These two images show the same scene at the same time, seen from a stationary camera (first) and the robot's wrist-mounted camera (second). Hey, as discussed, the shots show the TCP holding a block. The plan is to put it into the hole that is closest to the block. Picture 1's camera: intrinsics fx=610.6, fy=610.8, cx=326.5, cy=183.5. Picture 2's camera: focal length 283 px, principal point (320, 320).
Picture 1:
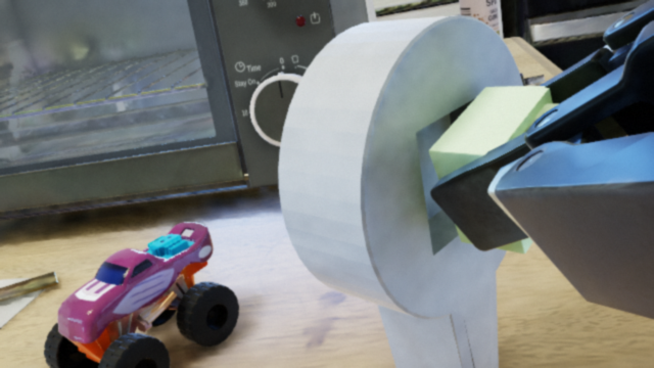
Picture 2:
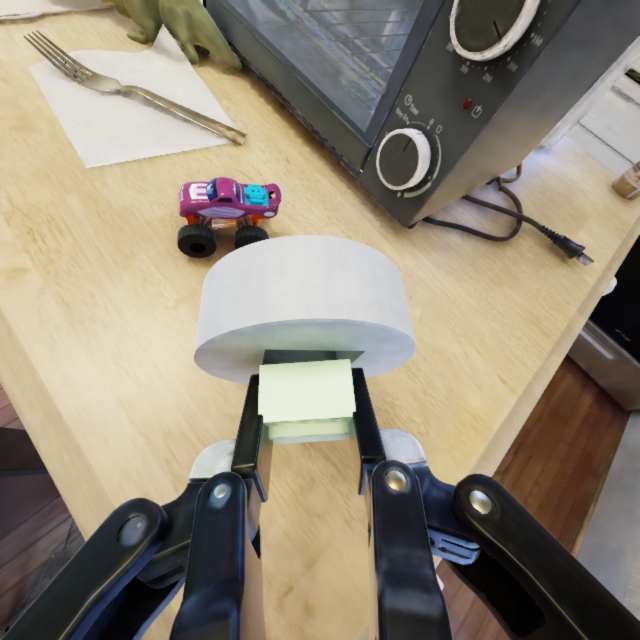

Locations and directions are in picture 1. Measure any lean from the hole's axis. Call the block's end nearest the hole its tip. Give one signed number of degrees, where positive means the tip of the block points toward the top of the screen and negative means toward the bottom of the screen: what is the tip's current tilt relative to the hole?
-2

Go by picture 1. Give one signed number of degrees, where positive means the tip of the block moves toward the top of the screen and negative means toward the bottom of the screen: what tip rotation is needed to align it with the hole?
2

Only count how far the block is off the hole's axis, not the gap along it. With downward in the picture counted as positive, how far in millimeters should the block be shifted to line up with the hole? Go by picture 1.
+2.4 mm

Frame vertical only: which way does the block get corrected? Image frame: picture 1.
Toward the bottom

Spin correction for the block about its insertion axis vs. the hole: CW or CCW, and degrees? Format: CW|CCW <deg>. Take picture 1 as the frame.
CW 14

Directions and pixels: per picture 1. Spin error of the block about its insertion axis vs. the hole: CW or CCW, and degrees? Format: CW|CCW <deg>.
CCW 14

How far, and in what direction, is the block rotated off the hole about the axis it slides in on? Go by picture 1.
14 degrees counterclockwise

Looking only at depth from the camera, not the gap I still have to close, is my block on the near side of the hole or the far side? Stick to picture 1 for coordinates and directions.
It's on the near side.

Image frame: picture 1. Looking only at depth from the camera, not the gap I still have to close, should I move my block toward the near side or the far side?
Toward the far side.

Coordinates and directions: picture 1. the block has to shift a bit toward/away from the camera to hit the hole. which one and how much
away, 2.0 mm
